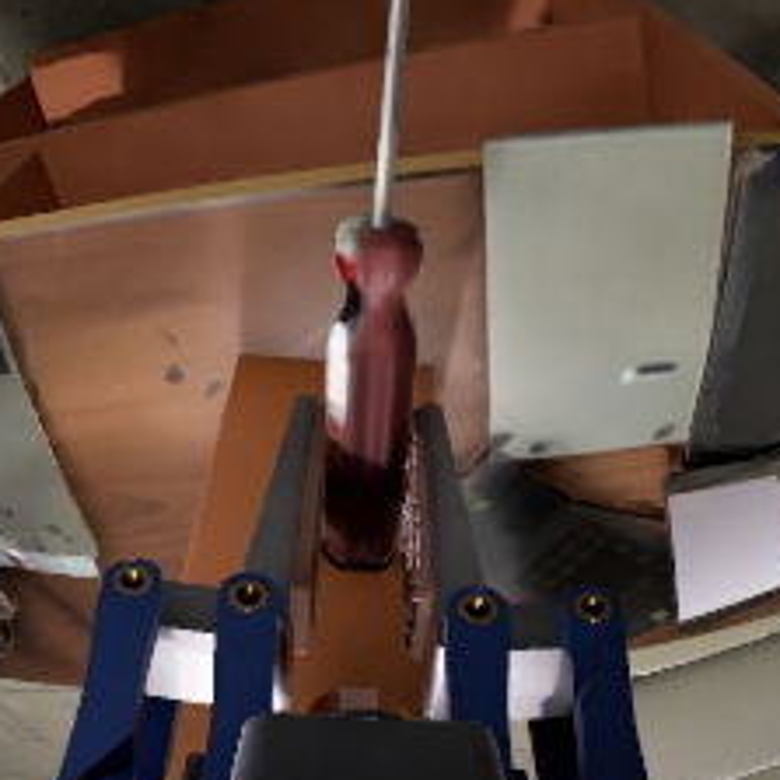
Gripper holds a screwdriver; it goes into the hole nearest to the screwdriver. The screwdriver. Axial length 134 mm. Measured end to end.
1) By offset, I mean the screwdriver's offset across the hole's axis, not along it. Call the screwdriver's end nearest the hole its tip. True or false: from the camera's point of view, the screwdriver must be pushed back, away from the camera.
True

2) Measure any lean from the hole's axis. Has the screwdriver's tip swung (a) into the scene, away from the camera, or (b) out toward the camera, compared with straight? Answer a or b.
b
